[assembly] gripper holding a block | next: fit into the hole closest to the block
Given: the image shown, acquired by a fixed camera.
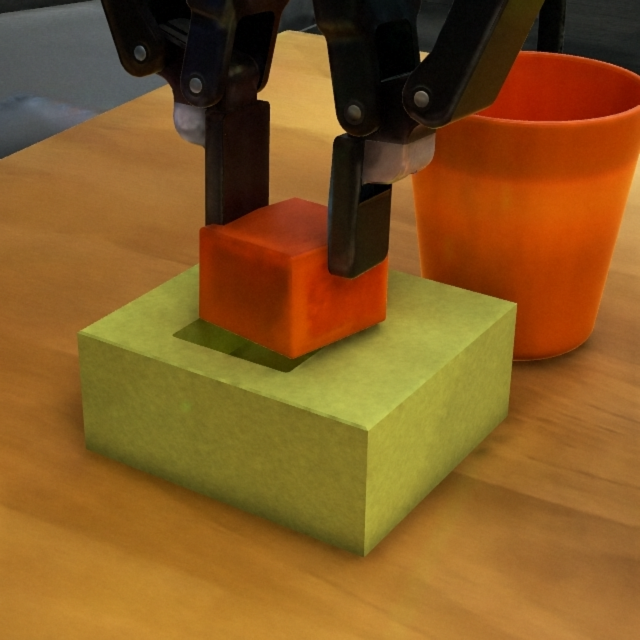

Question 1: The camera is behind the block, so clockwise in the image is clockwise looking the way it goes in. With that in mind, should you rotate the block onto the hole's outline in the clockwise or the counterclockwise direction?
Rotate it in the counterclockwise direction.
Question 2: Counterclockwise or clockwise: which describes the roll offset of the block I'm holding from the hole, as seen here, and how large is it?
Clockwise, 12°.
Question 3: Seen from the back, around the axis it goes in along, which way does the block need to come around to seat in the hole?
Counterclockwise
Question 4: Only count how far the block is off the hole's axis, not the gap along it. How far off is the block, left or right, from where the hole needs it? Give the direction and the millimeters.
7 mm right
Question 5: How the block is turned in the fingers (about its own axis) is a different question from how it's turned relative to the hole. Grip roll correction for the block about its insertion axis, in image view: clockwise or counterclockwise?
counterclockwise
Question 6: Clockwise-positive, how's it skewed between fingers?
+13°
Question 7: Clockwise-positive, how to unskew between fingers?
-13°
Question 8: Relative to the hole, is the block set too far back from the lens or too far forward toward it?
Too far back from the lens, 2 mm.
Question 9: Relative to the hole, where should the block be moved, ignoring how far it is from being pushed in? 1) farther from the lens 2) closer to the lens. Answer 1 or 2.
2
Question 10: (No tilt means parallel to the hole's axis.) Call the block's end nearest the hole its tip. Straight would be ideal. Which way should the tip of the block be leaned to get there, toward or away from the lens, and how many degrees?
Away from the lens, 3°
